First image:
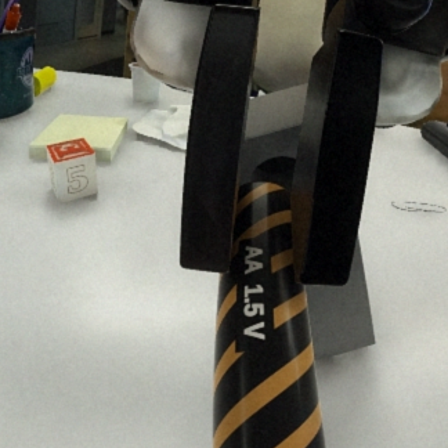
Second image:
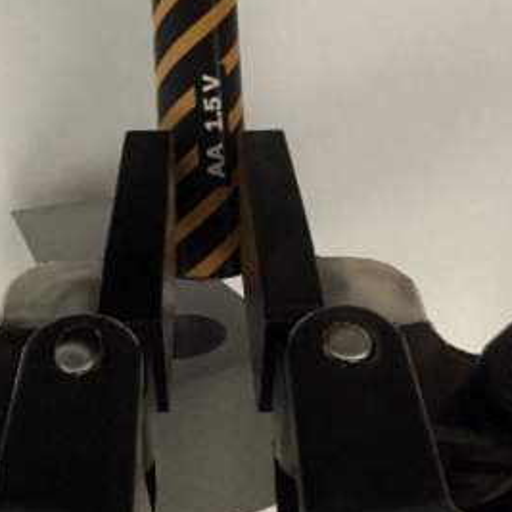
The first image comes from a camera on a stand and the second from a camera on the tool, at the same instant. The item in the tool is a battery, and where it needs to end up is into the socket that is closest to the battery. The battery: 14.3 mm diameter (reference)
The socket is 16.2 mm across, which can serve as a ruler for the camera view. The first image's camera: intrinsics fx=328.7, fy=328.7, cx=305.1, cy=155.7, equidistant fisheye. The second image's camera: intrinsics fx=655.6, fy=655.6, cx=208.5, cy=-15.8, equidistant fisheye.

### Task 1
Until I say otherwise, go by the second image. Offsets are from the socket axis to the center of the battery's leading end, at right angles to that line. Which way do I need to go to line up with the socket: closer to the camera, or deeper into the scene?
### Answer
Deeper into the scene.
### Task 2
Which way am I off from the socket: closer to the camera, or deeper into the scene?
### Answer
Closer to the camera.
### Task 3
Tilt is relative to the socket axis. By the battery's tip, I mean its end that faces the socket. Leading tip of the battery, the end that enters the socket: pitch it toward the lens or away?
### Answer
Away
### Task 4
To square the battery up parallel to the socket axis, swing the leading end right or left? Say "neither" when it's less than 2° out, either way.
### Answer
neither
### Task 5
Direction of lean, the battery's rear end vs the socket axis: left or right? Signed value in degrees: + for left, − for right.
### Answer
-1
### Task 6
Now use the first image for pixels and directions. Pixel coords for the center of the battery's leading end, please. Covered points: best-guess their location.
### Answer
(260, 205)
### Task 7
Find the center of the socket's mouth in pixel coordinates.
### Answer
(281, 185)
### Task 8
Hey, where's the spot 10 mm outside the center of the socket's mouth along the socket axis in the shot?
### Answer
(285, 208)
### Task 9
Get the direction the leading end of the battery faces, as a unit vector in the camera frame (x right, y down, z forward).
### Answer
[-0.10, -0.58, 0.81]
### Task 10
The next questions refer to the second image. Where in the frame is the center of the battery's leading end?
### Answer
(209, 271)
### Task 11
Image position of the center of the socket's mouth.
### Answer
(180, 335)
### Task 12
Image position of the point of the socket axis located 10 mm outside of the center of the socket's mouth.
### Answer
(176, 285)
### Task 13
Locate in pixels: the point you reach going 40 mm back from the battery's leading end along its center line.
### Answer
(195, 31)
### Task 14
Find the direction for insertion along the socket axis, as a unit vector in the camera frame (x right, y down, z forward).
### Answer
[0.06, 1.00, -0.01]
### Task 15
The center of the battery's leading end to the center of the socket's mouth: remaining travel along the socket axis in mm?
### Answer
13 mm
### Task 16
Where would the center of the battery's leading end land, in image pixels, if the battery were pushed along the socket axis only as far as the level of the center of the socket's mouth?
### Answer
(214, 339)
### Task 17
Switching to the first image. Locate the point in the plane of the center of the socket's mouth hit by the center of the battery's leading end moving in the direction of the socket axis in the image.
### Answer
(259, 175)
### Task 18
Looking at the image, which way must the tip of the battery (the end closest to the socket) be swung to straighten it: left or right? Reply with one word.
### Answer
left
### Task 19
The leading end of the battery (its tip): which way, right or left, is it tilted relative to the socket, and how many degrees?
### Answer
Right, 3°
